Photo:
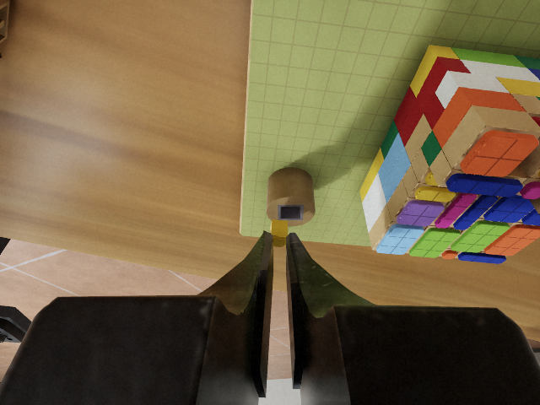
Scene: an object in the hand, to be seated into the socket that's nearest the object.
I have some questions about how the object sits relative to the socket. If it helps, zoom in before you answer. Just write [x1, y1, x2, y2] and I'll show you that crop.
[230, 180, 330, 280]
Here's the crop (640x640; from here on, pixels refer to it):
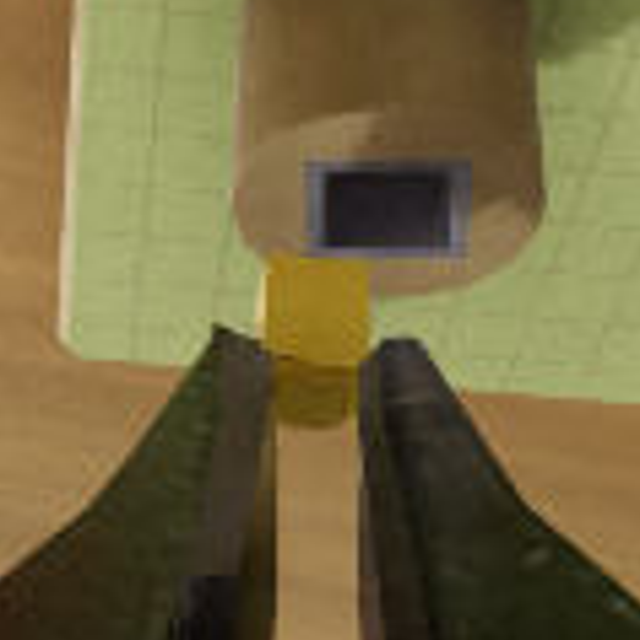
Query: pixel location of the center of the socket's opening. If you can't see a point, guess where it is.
(387, 210)
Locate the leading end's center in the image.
(310, 287)
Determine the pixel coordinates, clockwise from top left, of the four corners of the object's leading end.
(266, 253), (368, 262), (352, 320), (254, 311)
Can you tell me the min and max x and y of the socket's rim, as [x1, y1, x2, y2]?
[321, 169, 456, 249]
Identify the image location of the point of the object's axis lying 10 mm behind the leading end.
(309, 395)
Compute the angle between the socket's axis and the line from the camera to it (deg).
52.5 degrees
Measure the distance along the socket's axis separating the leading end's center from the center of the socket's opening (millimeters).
6.1 mm
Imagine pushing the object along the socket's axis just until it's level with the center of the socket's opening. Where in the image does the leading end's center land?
(311, 225)
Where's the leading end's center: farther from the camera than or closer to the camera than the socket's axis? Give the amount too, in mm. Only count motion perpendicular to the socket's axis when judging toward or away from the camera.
farther, 2.0 mm
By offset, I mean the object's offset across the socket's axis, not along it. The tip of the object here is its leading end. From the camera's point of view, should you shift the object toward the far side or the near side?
The near side
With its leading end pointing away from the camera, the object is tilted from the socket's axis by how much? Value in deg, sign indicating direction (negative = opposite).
+1.1
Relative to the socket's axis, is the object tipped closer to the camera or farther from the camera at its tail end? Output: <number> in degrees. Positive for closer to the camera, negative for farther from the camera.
+1.1
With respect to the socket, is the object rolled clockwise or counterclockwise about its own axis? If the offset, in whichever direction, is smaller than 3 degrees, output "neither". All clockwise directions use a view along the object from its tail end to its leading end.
clockwise
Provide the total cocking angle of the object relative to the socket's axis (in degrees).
1.2 degrees
